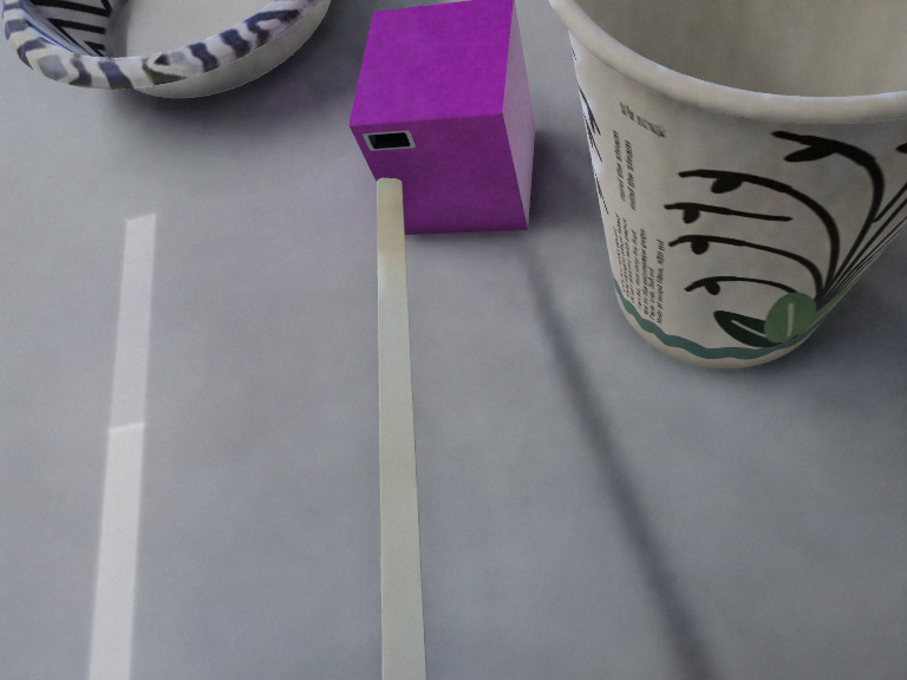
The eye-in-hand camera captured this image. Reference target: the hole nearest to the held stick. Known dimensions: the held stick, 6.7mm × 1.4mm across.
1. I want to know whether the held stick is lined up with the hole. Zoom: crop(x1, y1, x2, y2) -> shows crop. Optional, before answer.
crop(290, 100, 490, 300)
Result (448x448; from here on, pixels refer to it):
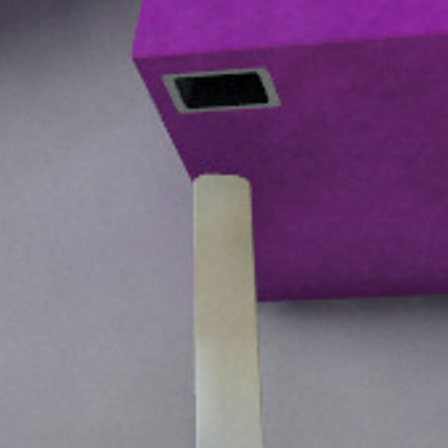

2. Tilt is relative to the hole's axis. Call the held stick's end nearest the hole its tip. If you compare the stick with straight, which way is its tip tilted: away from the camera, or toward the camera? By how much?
Away from the camera, 18 degrees

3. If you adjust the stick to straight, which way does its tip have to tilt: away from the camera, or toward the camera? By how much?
Toward the camera, 18 degrees

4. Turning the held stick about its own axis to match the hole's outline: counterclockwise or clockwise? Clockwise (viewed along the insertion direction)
counterclockwise

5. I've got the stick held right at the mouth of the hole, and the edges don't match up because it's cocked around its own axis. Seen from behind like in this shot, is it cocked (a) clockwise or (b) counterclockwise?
a

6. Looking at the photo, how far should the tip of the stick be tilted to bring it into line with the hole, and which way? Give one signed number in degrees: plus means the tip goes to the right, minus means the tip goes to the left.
7°

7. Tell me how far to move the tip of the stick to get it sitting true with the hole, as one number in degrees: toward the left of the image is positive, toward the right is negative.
-7°

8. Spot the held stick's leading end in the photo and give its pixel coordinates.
(221, 178)

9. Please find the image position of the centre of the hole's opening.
(221, 90)

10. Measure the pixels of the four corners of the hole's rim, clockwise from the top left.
(172, 78), (258, 71), (270, 103), (186, 109)

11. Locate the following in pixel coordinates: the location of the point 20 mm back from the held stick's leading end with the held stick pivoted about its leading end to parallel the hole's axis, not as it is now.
(196, 319)

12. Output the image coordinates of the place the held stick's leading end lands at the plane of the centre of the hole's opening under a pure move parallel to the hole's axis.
(235, 97)

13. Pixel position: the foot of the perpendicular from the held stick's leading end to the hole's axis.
(206, 171)

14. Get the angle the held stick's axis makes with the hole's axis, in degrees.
19
